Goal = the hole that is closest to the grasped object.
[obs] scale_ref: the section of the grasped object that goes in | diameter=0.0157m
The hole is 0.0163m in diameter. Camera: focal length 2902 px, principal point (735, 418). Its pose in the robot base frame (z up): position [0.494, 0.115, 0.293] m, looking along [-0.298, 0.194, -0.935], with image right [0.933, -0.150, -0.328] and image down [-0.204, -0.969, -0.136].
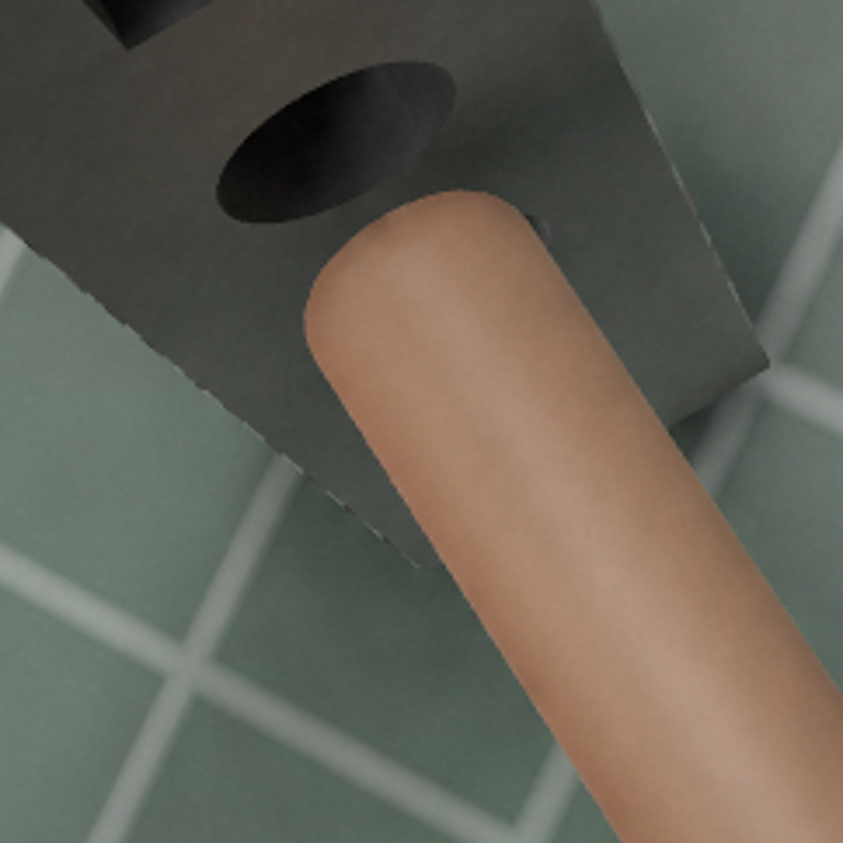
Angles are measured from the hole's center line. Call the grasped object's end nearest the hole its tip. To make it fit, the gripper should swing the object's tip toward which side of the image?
Right

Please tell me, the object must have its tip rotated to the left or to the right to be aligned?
To the right.

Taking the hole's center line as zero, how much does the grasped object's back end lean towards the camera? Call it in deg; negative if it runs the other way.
-1.0

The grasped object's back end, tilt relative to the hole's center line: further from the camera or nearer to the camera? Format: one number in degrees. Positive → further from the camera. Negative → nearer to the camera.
1.0

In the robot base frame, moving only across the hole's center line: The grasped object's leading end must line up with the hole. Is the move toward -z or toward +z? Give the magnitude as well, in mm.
+z, 3.9 mm

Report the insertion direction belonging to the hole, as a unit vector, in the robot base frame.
[-0.38, 0.93, 0.00]

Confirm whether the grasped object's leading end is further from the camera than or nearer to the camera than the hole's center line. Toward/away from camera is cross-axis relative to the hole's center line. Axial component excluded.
further

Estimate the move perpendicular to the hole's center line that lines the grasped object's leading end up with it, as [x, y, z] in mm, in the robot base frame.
[1.2, 0.5, 3.9]

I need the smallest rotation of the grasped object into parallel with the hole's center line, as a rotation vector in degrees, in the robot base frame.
[-2, -1, -3]

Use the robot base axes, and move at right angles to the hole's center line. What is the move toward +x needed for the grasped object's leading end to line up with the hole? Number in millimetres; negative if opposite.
1.2
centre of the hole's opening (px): (338, 144)
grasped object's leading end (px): (392, 244)
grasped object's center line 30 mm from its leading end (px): (647, 637)
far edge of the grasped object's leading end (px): (412, 280)
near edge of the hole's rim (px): (308, 92)
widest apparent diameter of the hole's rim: 265 px
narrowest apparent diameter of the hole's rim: 115 px
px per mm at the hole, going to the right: 16.2
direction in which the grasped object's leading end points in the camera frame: [-0.54, -0.80, 0.27]

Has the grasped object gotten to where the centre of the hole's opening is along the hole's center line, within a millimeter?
no
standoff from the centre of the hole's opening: 5.9 mm
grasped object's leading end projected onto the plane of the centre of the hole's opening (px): (350, 170)
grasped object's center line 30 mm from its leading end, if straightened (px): (621, 650)
